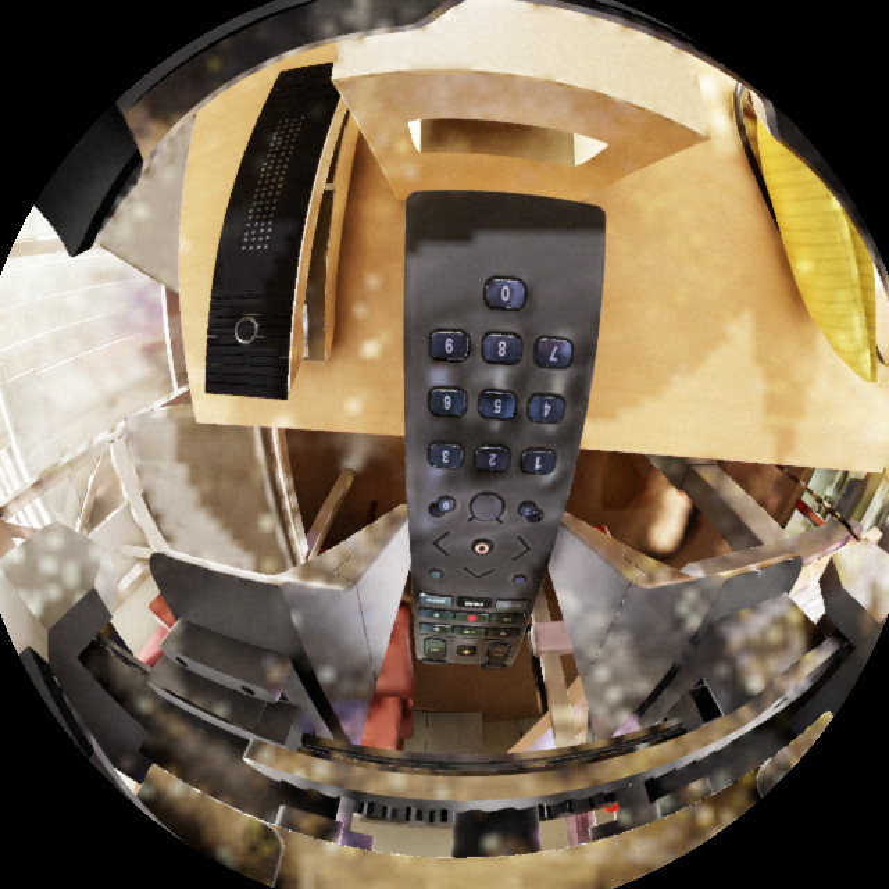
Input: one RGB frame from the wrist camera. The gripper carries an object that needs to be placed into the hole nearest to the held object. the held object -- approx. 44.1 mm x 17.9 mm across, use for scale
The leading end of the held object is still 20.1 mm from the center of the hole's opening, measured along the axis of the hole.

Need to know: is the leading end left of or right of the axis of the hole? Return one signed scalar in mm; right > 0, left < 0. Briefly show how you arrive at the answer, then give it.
Leading end at (505, 201), hole at (506, 140)
Gap along the axis ≈ 20.1 mm
Pushed straight in, it lands at (505, 131)
Its miss has a component of 1.4 px left
Scale that way ≈ 4.05 px/mm
Offset = 1.4 / 4.05 = 0.3 mm
So: -0.3
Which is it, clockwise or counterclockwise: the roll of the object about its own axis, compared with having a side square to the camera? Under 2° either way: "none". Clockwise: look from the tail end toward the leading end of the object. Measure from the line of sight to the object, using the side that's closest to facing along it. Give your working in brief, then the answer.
Across its leading end, its midline runs from (413, 200) to (595, 214)
Square to the camera, that would run from (414, 201) to (596, 212)
So it's rolled about 4° clockwise
So: Clockwise
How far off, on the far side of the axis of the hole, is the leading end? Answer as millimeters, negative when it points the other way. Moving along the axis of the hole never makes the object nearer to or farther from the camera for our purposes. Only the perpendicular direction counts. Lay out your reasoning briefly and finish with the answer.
Leading end at (505, 201), hole at (506, 140)
Gap along the axis ≈ 20.1 mm
Pushed straight in, it lands at (505, 131)
Its miss has a component of 9.2 px closer to the camera
Scale that way ≈ 1.61 px/mm
Offset = 9.2 / 1.61 = 5.7 mm
So: -5.7
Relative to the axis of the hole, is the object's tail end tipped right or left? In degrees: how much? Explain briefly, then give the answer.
Leading end at (505, 201)
50 mm back along its center line: (495, 400)
If it were straight, that would be at (498, 398)
The difference has a component of 3.1 px left
At about 3.89 px/mm, that's 3.1 / 3.89 = 0.8 mm
Its tail end leans asin(0.8 / 50) = 1° that way, so its leading end points right
So: Left, 1°
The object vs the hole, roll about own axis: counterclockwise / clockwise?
Counterclockwise
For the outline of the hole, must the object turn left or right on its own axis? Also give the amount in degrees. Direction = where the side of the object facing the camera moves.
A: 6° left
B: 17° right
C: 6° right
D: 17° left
C
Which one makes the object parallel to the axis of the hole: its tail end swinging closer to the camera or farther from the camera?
Farther
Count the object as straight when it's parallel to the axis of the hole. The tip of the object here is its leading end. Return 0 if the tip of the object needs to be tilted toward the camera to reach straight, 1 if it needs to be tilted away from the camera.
0
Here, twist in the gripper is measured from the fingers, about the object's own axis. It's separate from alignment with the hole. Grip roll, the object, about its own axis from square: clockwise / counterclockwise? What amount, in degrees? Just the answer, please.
Counterclockwise, 4°
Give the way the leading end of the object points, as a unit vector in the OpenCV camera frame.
[0.03, -0.90, -0.43]
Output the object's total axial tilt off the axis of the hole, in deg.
2°
